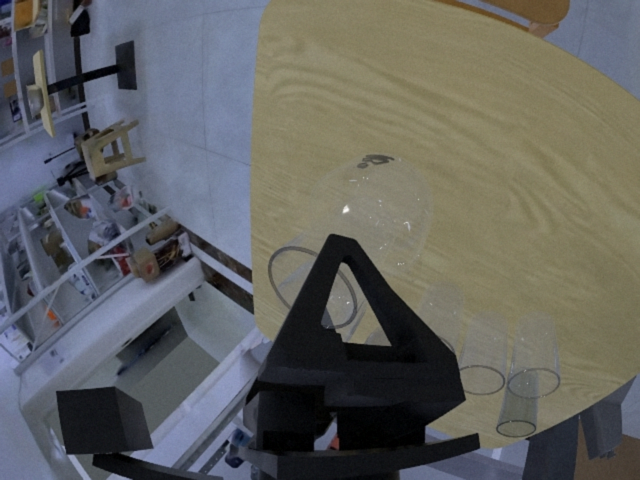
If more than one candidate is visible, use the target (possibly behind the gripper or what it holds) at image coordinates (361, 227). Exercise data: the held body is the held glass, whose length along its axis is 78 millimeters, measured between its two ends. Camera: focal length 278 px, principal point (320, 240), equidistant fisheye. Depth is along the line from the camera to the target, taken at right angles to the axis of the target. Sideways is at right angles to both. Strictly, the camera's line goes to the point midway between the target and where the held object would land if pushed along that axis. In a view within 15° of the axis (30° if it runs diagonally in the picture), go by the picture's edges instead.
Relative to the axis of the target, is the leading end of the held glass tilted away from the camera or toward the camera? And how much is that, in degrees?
away, 0.9°

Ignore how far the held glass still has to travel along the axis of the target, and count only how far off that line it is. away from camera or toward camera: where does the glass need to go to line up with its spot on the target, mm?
away from camera, 7 mm

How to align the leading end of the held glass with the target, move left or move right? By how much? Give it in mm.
0 mm
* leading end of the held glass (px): (365, 224)
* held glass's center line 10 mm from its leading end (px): (360, 230)
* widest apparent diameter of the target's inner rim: 122 px
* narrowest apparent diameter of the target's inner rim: 97 px
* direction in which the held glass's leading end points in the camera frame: [0.50, -0.50, 0.71]
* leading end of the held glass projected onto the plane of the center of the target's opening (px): (367, 222)
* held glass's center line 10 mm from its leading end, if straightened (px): (360, 230)
